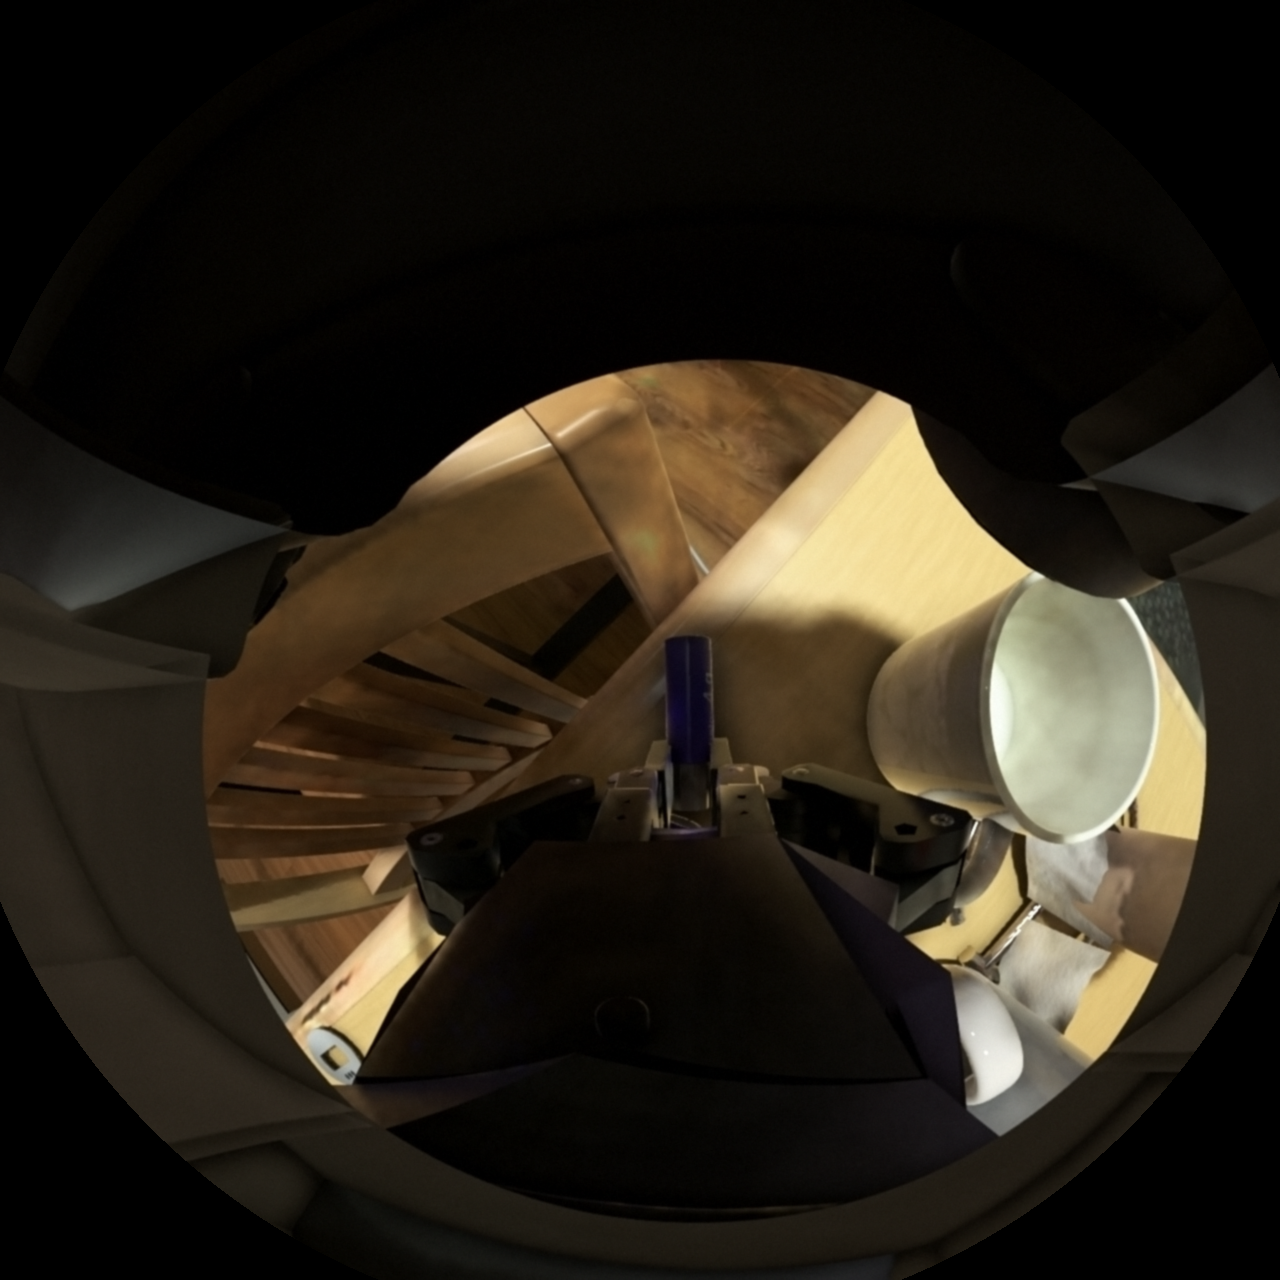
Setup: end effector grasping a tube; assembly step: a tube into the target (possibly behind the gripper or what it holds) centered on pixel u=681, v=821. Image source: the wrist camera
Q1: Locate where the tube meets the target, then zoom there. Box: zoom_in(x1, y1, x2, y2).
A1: zoom_in(610, 670, 800, 860)
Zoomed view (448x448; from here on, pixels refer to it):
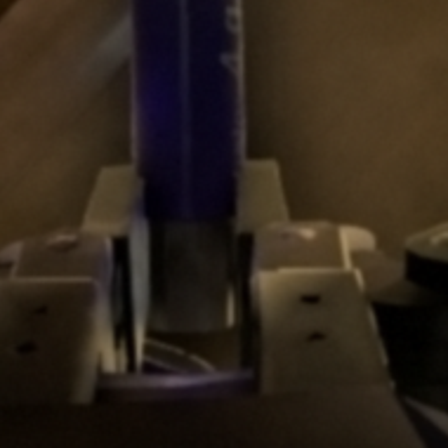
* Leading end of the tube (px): [191, 325]
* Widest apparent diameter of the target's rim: 90 px
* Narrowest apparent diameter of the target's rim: 17 px
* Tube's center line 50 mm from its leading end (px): [187, 18]
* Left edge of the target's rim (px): [125, 340]
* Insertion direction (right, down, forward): [-0.34, 0.93, -0.13]
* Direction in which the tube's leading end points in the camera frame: [0.01, 0.98, -0.19]
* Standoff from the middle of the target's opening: 7.3 mm
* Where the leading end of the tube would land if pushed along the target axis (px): [175, 366]
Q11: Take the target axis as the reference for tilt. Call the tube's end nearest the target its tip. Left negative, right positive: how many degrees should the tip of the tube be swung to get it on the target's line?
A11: -21°
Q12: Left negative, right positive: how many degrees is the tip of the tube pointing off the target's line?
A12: 21°
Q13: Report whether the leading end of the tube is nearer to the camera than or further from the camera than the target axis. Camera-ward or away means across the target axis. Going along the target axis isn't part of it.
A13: Nearer
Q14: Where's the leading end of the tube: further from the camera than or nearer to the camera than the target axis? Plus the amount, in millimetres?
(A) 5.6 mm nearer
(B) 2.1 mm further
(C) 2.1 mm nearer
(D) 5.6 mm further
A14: A
